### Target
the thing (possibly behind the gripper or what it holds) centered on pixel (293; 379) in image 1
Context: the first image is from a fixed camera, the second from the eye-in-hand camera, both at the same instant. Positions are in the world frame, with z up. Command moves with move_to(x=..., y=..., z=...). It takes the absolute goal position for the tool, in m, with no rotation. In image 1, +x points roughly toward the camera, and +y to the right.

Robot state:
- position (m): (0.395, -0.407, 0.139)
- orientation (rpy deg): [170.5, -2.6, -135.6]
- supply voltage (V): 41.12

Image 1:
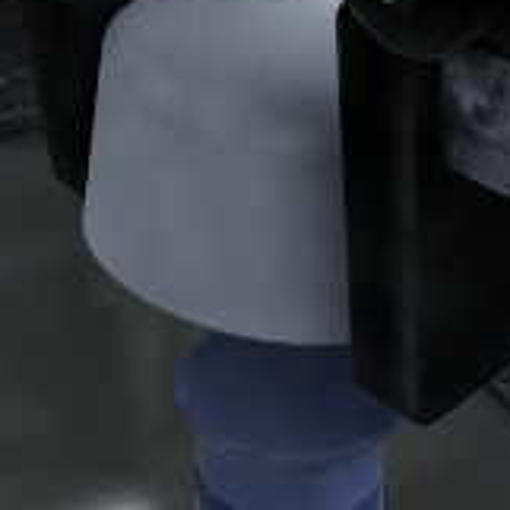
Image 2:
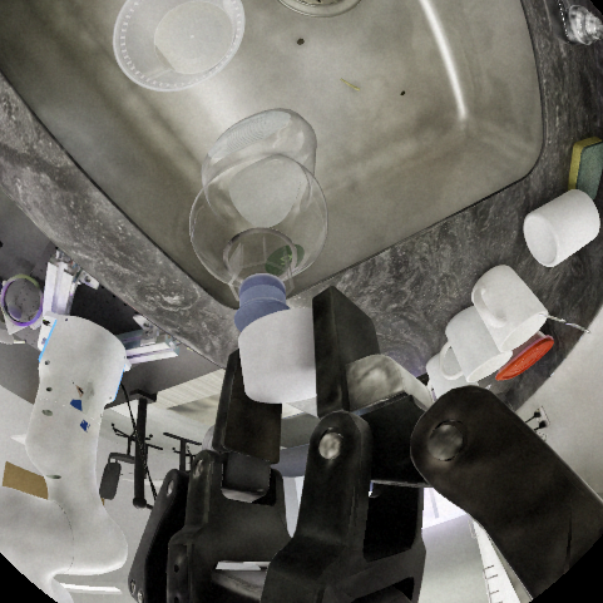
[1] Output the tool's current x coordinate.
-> 0.395 m
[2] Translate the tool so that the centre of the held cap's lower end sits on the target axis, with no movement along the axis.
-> move_to(x=0.403, y=-0.405, z=0.139)
